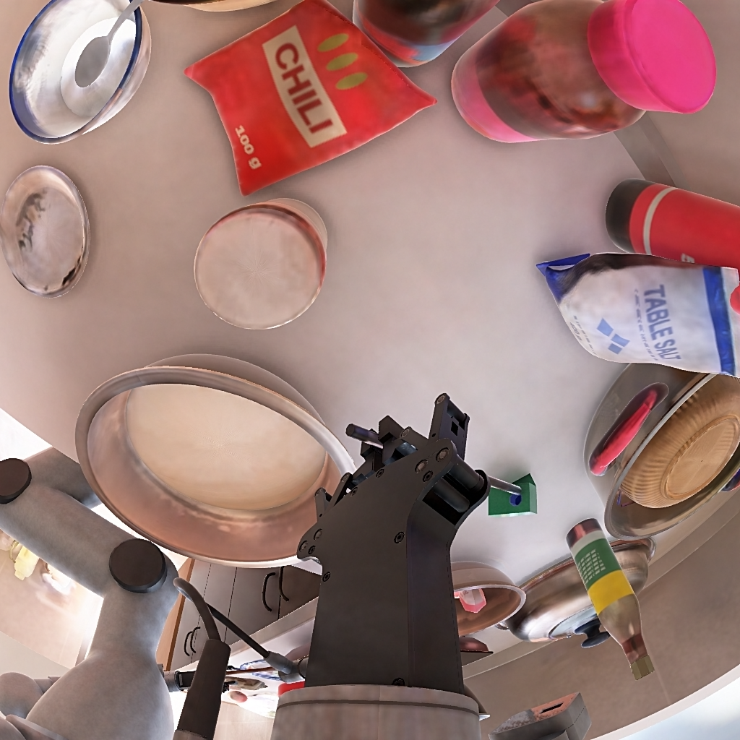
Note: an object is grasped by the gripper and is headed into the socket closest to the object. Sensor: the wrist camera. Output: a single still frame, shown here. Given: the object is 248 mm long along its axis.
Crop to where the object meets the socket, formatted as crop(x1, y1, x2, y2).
crop(460, 450, 560, 550)
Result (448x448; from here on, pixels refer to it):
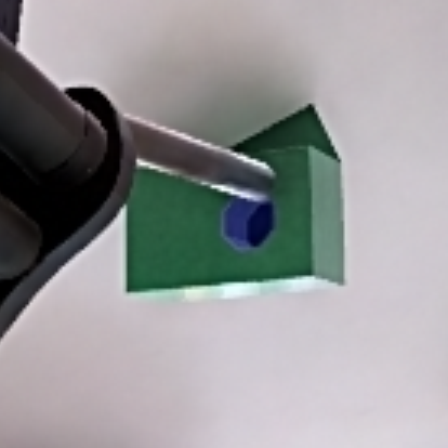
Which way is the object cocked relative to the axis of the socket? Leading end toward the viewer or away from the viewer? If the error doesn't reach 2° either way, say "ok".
ok
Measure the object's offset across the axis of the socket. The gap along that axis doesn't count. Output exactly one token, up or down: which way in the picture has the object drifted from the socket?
up
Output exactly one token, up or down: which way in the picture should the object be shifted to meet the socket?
down
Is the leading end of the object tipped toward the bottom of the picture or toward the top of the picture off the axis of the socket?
Up
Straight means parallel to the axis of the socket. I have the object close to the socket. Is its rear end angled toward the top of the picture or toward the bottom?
Bottom
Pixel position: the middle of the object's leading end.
[260, 182]
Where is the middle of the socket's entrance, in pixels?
[249, 219]
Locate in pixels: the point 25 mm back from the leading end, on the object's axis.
[223, 169]
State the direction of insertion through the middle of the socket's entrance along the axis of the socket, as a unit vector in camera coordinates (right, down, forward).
[0.63, 0.40, 0.66]
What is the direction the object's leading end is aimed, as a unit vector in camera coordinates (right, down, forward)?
[0.64, 0.37, 0.67]
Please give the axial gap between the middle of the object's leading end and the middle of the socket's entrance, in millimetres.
0.4
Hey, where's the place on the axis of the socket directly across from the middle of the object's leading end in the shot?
[248, 219]
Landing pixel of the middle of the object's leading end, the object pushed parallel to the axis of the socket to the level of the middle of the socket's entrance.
[260, 182]
